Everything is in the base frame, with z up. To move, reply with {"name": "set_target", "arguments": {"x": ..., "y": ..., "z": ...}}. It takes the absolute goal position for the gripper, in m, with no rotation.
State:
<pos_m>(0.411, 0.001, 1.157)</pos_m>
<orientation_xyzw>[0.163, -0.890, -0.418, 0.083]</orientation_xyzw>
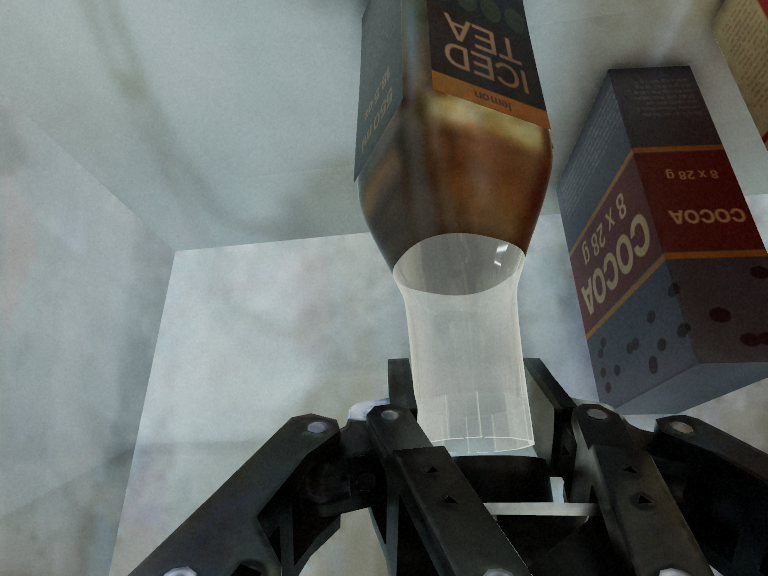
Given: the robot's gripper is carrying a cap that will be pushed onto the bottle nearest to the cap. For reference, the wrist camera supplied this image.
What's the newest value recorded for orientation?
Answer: [0.163, -0.890, -0.418, 0.083]
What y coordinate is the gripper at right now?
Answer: 0.001
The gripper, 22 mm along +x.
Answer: {"name": "set_target", "arguments": {"x": 0.433, "y": 0.001, "z": 1.157}}
